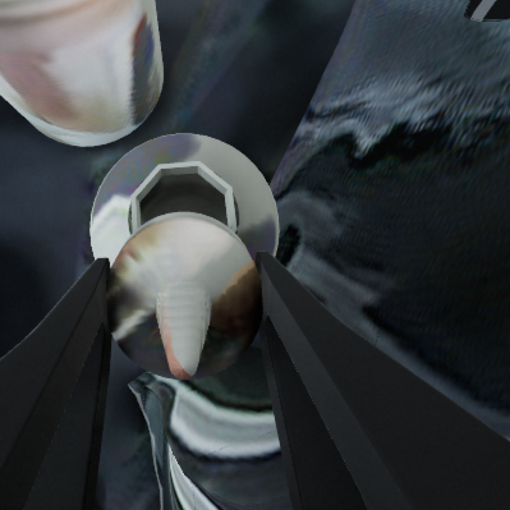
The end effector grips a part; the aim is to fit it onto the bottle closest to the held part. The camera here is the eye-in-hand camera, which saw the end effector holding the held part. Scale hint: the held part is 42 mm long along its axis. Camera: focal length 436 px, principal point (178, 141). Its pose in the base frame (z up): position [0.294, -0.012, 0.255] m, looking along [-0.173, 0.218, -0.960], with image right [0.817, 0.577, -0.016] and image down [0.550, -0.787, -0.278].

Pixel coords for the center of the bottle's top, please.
(183, 212)

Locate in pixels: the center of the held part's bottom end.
(183, 281)

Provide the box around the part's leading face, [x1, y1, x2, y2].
[113, 211, 255, 352]

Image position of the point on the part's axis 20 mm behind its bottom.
(183, 313)

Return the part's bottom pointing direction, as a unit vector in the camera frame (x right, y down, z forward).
[0.01, -0.02, 1.00]

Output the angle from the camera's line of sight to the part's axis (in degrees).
19

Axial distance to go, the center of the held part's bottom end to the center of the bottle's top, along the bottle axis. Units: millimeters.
Can't tell exactly when looking along the axis: probably 0 to 11 mm. A look from the side would help.

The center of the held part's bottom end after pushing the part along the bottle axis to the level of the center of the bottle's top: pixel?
(184, 281)

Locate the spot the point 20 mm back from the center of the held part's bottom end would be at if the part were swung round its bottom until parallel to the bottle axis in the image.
(183, 284)

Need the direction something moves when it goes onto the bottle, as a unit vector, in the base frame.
[0.00, 0.00, -1.00]

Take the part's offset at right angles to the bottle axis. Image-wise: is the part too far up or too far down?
Too far down

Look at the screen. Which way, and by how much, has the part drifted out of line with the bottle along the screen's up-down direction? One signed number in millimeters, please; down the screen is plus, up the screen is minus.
+18.6 mm

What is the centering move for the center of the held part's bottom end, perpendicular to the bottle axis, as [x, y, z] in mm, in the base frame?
[-10.8, 15.1, 0.0]

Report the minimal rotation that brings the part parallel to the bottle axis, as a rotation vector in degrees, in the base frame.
[-14, -10, 0]

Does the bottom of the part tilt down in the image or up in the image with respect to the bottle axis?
up

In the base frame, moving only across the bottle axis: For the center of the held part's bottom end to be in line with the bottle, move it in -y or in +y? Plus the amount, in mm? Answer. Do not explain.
15.1 mm +y
